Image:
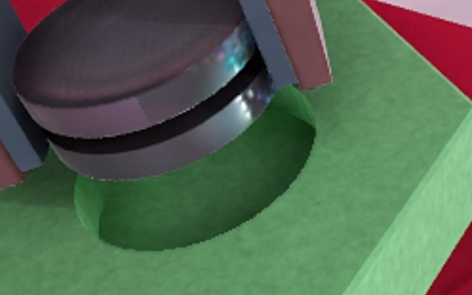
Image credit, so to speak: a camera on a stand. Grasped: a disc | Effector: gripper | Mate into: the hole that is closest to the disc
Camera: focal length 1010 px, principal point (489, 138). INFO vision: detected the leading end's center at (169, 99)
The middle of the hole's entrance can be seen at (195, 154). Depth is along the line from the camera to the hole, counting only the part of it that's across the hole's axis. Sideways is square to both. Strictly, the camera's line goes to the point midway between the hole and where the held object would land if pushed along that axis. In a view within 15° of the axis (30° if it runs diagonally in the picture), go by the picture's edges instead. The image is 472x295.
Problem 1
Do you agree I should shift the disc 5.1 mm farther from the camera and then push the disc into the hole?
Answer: No. That move goes the wrong way. Swing the disc's rear end 2.1 degrees closer to the camera, pivoting on its leading end. Move the disc 5.1 mm closer to the camera. Then guide it straight in.
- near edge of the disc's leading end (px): (202, 160)
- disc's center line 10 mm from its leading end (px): (139, 43)
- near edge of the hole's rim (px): (234, 228)
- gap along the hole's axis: 6.8 mm
